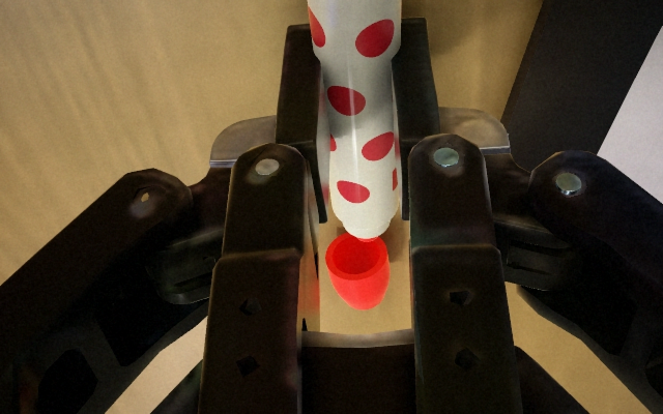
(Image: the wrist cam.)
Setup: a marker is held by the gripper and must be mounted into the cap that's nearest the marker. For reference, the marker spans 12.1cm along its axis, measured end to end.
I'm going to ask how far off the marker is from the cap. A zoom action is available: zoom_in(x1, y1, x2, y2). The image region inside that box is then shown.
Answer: zoom_in(230, 110, 490, 370)
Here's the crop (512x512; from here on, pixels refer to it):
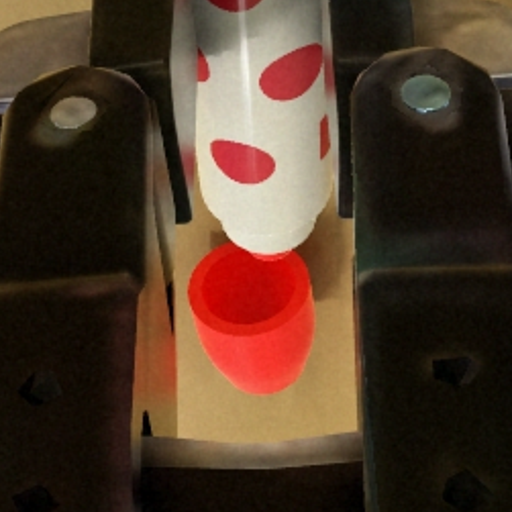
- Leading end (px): (270, 244)
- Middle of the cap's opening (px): (248, 285)
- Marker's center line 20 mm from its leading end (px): (265, 158)
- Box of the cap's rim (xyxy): [202, 249, 294, 323]
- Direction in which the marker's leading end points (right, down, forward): [0.07, 0.56, 0.82]
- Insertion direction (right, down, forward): [0.15, 0.65, 0.74]
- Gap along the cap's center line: 10.5 mm
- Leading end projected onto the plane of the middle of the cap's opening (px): (279, 291)
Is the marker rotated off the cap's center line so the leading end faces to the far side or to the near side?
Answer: Far side
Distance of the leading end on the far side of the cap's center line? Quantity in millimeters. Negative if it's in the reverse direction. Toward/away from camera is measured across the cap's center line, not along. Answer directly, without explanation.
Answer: -2.0
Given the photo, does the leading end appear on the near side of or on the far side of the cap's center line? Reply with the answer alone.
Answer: Near side
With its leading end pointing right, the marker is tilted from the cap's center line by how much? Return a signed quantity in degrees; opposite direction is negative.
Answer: -4
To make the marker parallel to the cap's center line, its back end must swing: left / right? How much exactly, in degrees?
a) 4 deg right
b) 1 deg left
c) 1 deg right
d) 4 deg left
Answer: d
